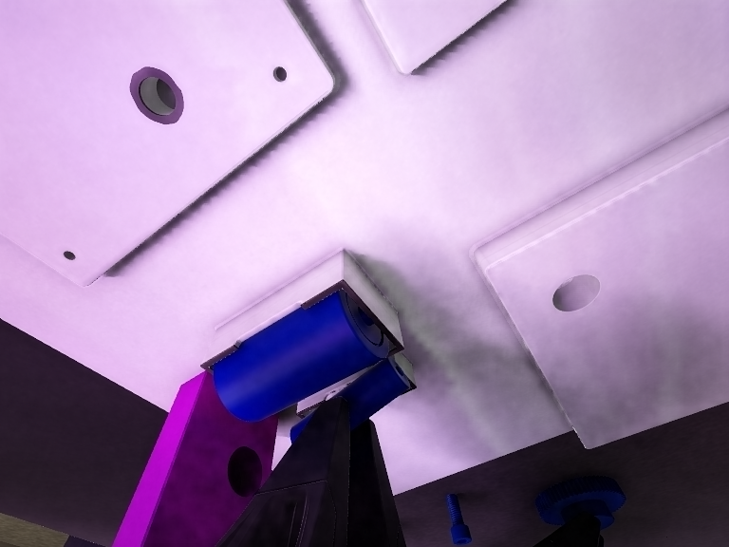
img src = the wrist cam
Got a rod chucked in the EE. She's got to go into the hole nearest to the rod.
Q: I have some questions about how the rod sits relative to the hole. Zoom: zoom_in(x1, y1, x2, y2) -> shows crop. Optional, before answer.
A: zoom_in(180, 297, 430, 547)
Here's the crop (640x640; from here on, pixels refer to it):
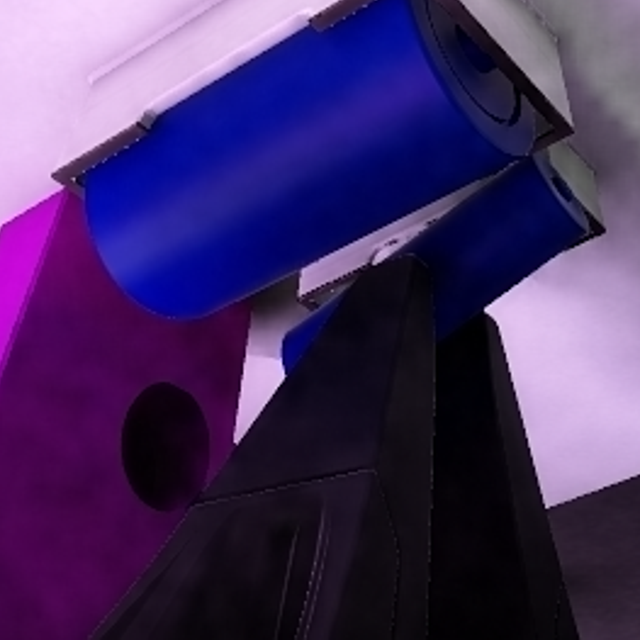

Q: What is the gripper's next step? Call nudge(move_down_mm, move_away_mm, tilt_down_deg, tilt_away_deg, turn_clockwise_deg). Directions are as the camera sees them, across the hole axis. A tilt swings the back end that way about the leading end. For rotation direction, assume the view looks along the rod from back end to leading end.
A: nudge(0.5, -0.3, 11, -8, 0)
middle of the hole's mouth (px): [167, 444]
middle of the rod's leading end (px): [308, 375]
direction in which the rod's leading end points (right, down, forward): [-0.78, 0.61, 0.09]
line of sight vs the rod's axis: 61.5 degrees
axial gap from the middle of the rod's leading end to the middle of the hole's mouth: 30.3 mm
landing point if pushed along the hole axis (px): [168, 440]
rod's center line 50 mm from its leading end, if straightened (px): [583, 248]
